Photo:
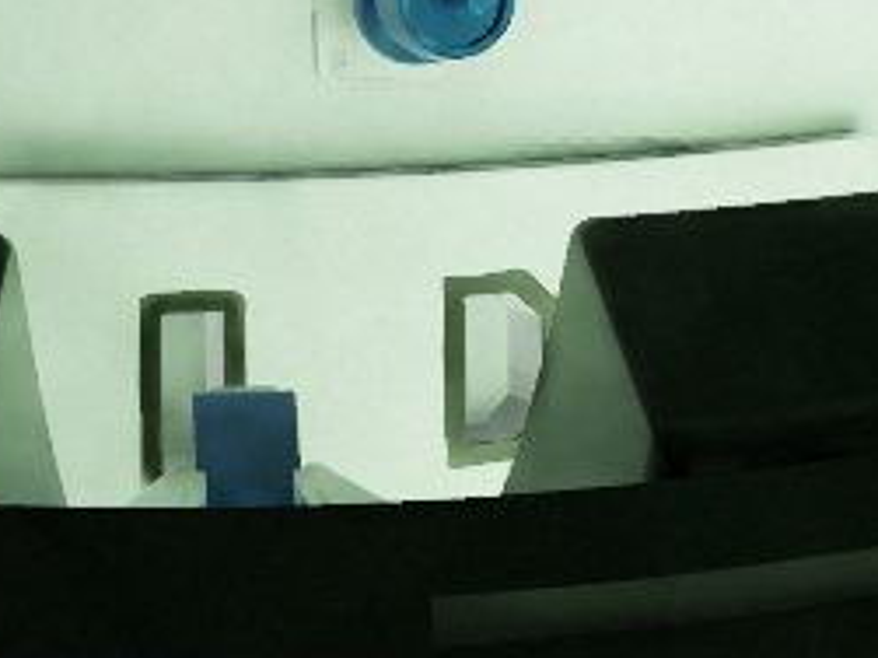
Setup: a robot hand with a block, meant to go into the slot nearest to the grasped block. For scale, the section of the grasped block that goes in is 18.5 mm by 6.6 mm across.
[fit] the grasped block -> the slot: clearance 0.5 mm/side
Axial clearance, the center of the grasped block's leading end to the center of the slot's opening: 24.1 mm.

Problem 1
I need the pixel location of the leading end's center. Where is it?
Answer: [244, 473]

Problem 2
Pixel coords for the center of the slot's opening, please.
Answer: [194, 395]

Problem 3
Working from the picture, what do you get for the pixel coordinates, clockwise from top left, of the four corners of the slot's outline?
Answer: [160, 313], [225, 311], [228, 474], [162, 477]

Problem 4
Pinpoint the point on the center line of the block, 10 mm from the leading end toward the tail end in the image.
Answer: [247, 497]

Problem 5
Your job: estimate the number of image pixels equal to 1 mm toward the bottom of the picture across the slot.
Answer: 8.4

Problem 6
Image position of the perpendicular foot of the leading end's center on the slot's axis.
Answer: [244, 437]

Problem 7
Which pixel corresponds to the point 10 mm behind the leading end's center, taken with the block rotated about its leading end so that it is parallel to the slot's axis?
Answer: [270, 496]

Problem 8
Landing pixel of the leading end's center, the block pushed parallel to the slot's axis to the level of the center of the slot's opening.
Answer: [194, 427]

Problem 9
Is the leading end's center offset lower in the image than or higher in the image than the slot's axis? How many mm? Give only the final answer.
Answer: lower, 3.9 mm

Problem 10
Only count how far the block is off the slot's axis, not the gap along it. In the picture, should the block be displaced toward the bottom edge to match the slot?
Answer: No

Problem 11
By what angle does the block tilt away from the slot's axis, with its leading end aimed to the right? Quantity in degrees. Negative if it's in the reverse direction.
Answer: 12

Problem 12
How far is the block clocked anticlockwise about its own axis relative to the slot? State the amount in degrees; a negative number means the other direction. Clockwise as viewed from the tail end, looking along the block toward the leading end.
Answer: 1
